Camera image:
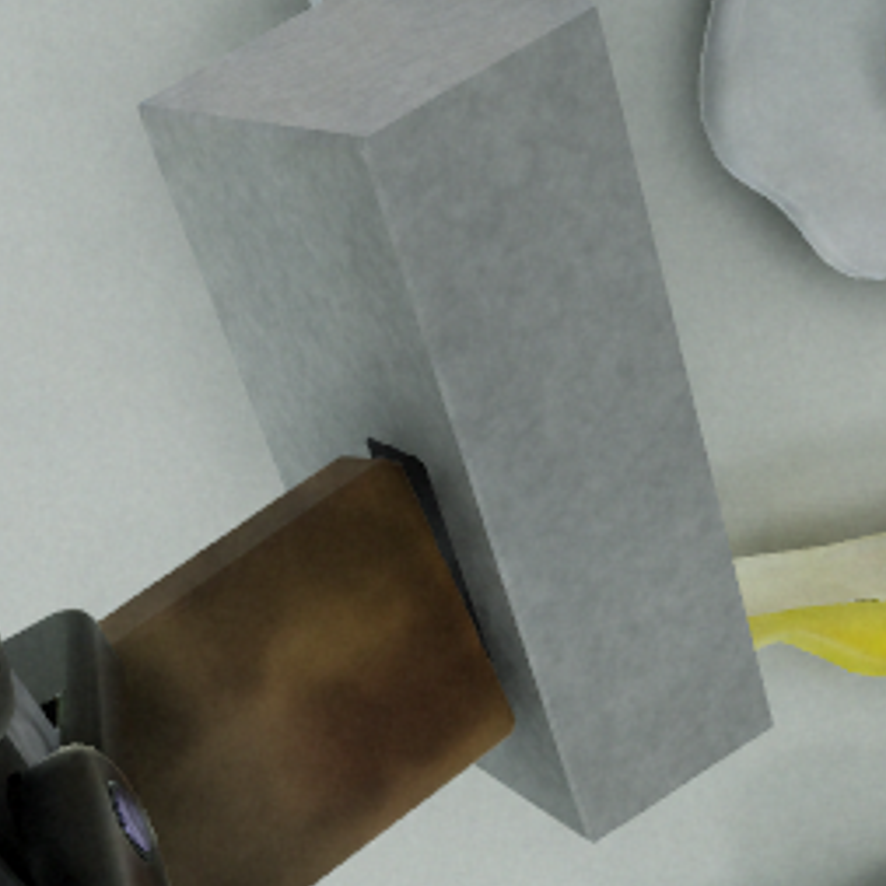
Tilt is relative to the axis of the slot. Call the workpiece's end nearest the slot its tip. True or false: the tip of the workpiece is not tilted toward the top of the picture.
False
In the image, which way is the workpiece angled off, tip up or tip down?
Tip up
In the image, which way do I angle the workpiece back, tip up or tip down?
Tip down
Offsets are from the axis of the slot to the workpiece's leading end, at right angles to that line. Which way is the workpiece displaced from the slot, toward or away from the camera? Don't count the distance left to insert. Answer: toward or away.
toward
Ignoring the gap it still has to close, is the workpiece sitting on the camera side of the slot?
Yes
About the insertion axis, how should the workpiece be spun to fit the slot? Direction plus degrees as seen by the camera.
CW 9°
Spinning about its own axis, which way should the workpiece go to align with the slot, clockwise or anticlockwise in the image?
It should go clockwise.
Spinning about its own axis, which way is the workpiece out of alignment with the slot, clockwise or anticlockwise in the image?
It's out anticlockwise.
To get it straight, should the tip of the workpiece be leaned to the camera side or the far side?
Lean it 6° to the camera side.
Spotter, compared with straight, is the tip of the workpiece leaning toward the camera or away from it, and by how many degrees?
Away from the camera, 6°
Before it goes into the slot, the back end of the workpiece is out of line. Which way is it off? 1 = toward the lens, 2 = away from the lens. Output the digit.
1
